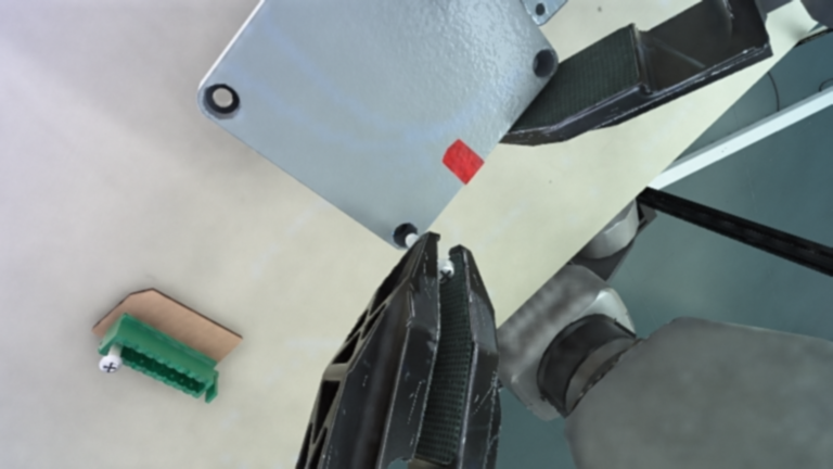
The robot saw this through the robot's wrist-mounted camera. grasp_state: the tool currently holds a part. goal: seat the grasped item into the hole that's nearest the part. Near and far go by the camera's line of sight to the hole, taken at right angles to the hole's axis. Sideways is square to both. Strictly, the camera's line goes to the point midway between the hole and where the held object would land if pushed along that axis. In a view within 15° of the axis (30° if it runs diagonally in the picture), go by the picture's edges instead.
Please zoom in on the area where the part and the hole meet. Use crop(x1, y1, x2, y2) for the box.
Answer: crop(360, 180, 470, 290)
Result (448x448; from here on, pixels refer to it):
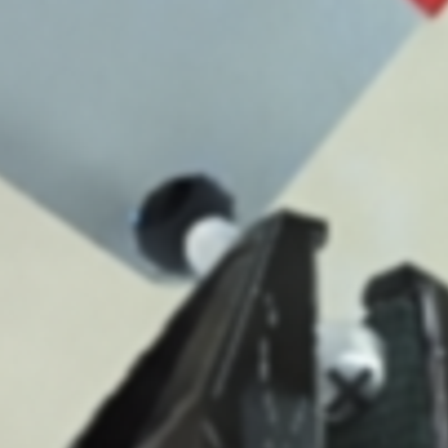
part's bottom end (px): x=208, y=240
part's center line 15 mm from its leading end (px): x=290, y=328
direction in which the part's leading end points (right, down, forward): [-0.38, -0.38, 0.84]
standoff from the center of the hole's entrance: 6.5 mm
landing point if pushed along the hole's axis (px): x=176, y=208
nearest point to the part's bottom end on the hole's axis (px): x=216, y=258
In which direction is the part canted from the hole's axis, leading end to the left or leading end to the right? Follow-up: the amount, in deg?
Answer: 1° right
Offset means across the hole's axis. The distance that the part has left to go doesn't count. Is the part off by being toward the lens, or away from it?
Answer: Toward the lens, 1.7 mm.
